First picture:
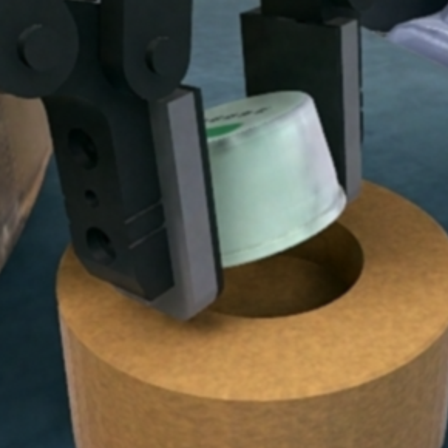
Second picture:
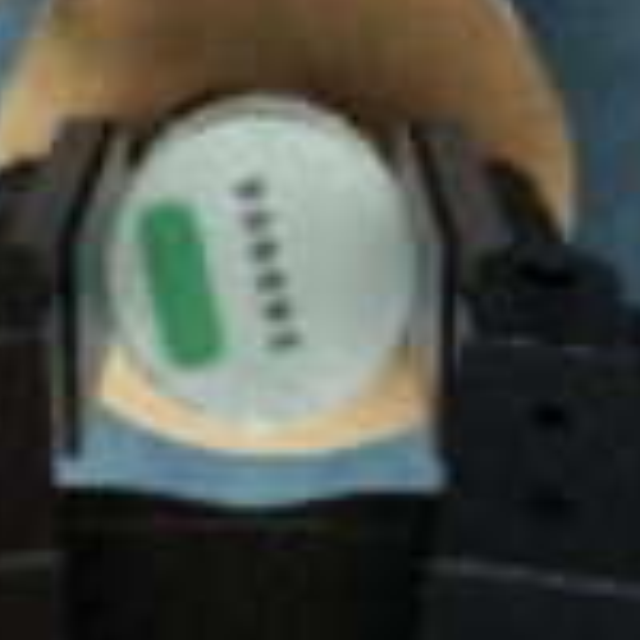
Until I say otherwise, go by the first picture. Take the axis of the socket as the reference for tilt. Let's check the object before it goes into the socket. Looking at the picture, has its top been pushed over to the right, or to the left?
Left
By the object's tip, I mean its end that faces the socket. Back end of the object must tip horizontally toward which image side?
Right
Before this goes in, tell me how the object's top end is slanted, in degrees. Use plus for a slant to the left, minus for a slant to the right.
+17°
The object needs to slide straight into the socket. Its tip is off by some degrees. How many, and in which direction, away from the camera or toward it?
13 degrees, toward the camera.
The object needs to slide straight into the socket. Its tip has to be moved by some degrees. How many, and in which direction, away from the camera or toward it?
13 degrees, away from the camera.
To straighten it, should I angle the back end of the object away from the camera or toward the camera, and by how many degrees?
Toward the camera, 13 degrees
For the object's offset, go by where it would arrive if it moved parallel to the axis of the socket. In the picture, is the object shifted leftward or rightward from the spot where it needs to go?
It's shifted leftward.
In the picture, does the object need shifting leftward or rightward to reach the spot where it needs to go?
It needs shifting rightward.
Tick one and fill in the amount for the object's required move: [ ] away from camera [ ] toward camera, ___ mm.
Away from camera, 2 mm
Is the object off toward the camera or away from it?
toward
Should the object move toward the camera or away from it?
away
